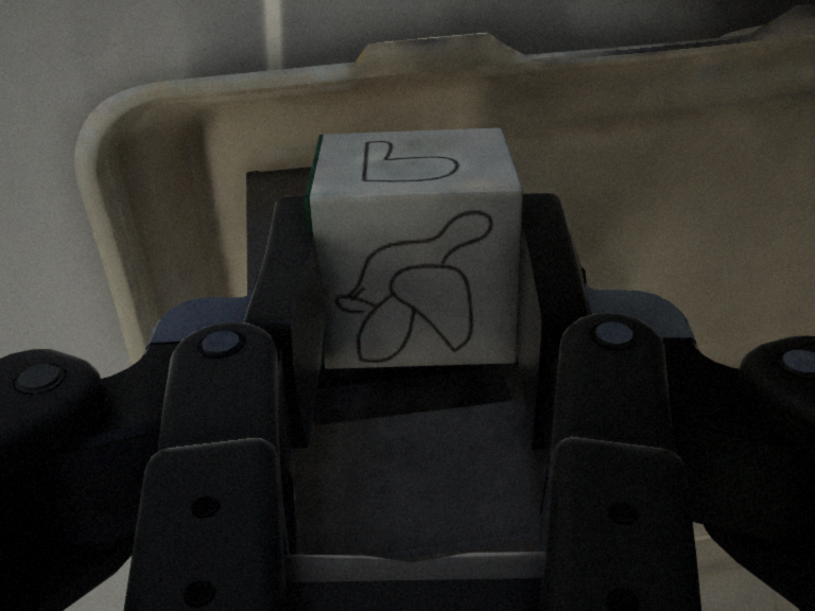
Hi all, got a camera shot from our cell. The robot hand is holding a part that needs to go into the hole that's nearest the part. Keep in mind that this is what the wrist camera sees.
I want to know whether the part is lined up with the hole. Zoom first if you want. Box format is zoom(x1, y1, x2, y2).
zoom(200, 90, 640, 530)
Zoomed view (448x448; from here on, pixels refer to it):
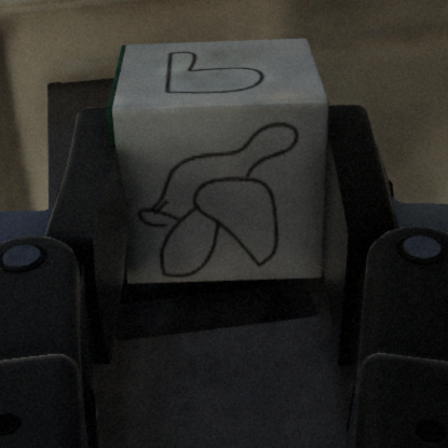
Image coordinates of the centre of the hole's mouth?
(204, 270)
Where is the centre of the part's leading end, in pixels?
(220, 235)
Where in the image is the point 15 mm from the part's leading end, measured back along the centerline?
(217, 155)
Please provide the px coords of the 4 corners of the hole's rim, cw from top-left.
(104, 231), (278, 211), (318, 316), (114, 341)
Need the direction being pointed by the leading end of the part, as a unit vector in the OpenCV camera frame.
[0.04, 0.87, 0.49]
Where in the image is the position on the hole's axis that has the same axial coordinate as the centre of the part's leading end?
(203, 241)
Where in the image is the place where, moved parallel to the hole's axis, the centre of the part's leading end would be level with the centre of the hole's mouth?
(221, 264)
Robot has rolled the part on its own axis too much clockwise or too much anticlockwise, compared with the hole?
clockwise
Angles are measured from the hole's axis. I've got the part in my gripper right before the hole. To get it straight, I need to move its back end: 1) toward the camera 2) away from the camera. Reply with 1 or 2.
1
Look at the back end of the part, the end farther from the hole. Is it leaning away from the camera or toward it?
Away
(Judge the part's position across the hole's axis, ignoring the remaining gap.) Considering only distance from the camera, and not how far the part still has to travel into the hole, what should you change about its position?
Move it closer to the camera
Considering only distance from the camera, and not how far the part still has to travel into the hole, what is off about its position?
It is too far from the camera
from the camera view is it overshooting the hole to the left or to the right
to the right
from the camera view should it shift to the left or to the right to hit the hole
to the left
